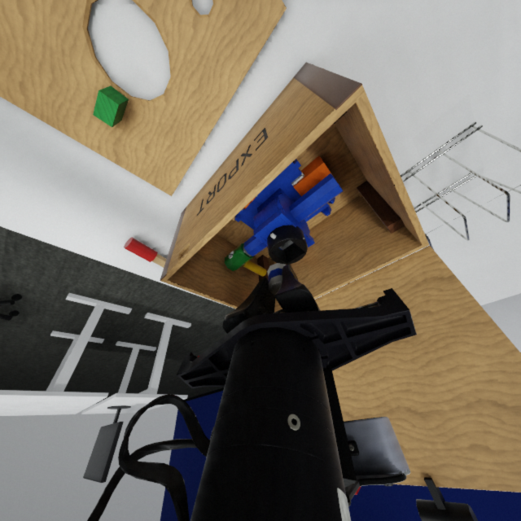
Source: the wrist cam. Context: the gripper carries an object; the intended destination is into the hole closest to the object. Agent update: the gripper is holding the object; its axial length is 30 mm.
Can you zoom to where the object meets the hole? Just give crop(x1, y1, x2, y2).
crop(220, 200, 320, 300)
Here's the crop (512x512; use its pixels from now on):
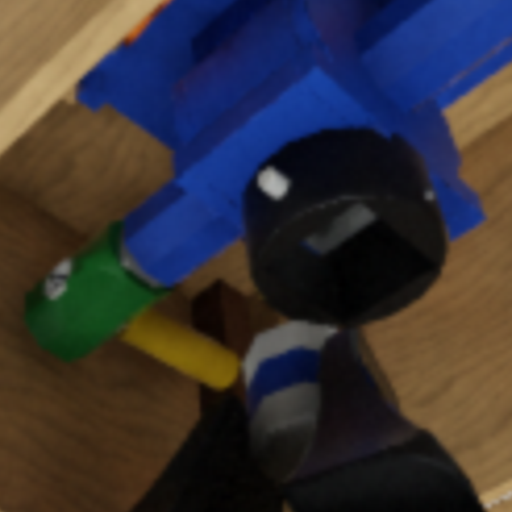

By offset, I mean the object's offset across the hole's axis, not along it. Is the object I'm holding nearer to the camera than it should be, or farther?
It's farther than it should be.

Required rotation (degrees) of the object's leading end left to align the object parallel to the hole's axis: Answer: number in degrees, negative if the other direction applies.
1

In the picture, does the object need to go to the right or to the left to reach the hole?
It needs to go to the right.

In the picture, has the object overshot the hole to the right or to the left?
It has overshot to the left.

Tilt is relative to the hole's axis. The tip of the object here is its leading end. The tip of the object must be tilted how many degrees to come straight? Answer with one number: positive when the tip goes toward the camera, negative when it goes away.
+7°

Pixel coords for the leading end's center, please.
x=296, y=352

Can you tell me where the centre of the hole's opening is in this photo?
x=351, y=267

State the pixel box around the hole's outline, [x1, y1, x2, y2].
[261, 201, 439, 325]

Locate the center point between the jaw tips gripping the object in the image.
x=304, y=409

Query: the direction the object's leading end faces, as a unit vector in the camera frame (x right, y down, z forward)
[-0.03, -0.68, 0.74]

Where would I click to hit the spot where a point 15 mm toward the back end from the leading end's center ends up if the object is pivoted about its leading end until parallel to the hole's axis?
x=305, y=407

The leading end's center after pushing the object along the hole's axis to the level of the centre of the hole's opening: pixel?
x=285, y=291
